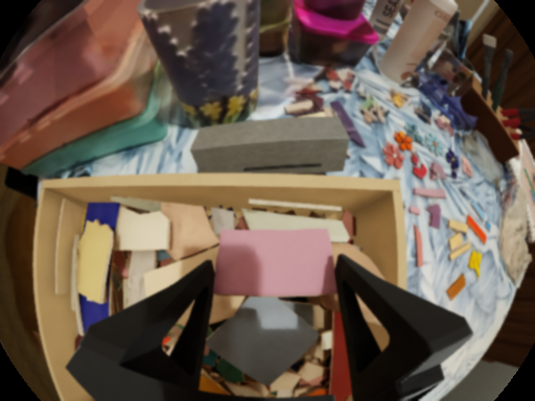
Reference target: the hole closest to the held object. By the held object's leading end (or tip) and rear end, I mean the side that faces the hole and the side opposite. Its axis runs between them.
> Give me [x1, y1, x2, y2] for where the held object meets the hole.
[150, 80, 410, 340]
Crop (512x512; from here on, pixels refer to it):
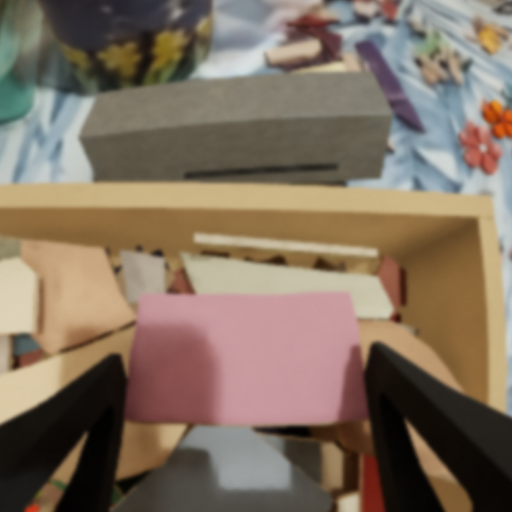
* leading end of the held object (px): (244, 295)
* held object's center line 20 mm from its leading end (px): (245, 353)
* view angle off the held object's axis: 61 degrees
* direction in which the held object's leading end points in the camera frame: [0.01, -0.79, 0.61]
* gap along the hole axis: 69 mm
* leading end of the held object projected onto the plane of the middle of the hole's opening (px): (243, 154)
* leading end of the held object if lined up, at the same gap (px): (267, 308)
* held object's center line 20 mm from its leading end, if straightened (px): (244, 352)
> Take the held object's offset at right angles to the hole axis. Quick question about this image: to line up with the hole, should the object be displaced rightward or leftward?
It should be displaced rightward.
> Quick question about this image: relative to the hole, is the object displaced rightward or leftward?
It's displaced leftward.
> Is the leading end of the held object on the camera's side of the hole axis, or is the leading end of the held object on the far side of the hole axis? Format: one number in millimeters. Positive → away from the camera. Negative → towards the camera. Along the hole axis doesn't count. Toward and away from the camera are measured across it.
-10
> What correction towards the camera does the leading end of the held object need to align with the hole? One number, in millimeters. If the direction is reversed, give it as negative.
-10
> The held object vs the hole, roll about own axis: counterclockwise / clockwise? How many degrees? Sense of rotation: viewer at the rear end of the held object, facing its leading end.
4 degrees clockwise
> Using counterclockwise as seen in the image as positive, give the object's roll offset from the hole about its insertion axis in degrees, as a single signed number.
-4
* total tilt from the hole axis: 1 degree
